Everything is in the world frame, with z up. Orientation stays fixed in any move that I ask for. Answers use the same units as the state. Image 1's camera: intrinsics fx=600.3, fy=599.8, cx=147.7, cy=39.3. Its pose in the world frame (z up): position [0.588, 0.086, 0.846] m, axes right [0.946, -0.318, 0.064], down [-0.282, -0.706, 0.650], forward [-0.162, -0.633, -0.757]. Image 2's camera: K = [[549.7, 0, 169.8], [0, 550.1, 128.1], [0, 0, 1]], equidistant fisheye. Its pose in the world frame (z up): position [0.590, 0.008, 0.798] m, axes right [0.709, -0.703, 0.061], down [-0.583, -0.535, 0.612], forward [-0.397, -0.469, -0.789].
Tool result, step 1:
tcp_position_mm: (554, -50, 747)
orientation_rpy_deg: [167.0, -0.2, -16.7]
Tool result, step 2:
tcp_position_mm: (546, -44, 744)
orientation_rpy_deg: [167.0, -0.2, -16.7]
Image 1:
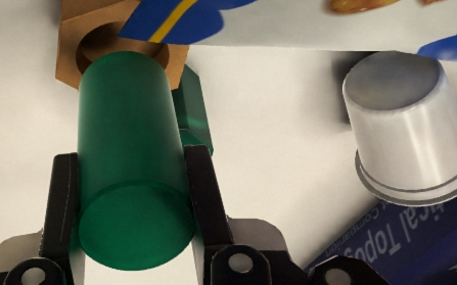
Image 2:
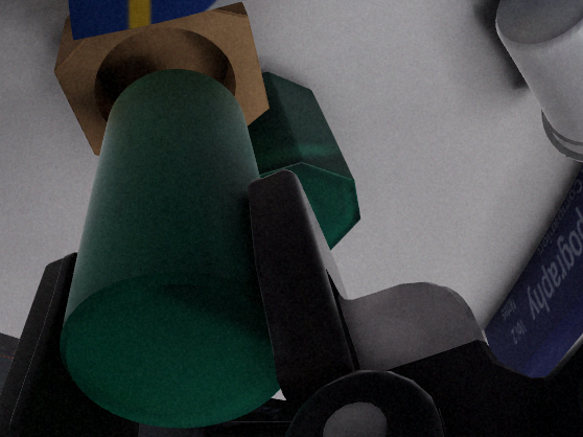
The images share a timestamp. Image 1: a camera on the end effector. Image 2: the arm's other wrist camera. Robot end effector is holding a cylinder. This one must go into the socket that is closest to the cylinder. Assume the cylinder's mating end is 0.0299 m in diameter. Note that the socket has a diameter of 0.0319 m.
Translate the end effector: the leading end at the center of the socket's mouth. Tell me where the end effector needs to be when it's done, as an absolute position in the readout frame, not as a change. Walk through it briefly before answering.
Now at (546, -44, 744)
Move by (1, 4, -11)
x: 546 + 1 = 547
y: -44 + 4 = -40
z: 744 - 11 = 733
Answer: (547, -40, 733)
